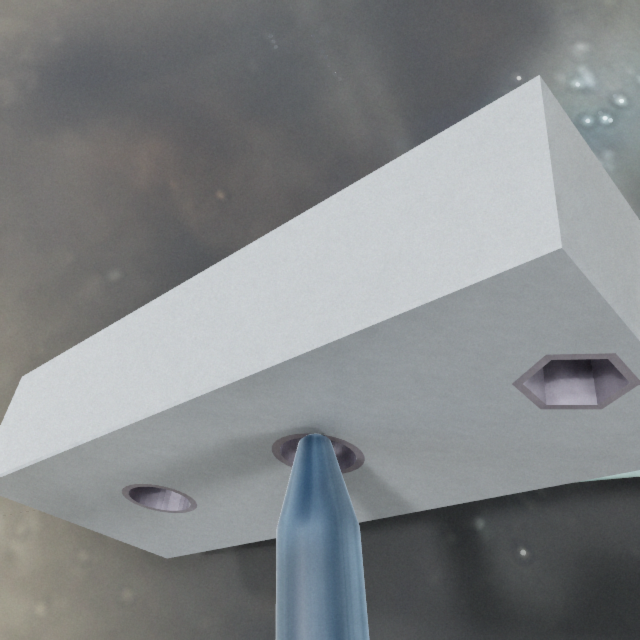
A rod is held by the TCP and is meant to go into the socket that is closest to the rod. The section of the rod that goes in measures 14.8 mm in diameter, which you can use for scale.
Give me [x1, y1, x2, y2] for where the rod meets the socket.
[70, 270, 440, 640]
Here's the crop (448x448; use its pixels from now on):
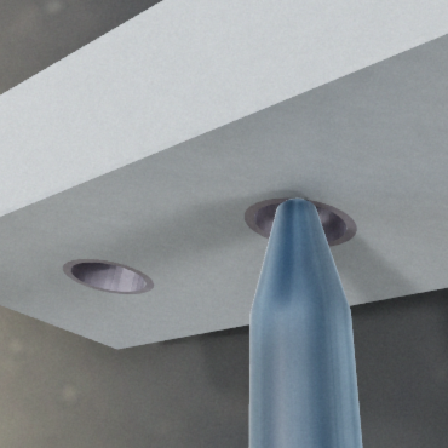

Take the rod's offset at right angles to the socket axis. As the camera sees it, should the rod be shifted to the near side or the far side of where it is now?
the far side

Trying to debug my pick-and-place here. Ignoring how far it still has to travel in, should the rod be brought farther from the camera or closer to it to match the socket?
Farther

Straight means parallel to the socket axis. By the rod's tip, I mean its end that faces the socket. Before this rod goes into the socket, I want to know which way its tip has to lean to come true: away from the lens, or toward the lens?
Toward the lens

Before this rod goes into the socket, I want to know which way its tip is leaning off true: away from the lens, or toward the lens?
Away from the lens
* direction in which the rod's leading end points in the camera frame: [-0.04, -0.72, 0.69]
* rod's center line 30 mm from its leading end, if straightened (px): [270, 398]
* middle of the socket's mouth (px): [300, 224]
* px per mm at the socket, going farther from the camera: 2.4

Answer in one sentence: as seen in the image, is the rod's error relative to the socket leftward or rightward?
Its error is leftward.
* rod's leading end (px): [296, 205]
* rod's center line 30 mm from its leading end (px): [303, 389]

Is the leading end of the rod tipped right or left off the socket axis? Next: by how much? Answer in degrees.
left, 8°
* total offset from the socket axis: 11.4 mm
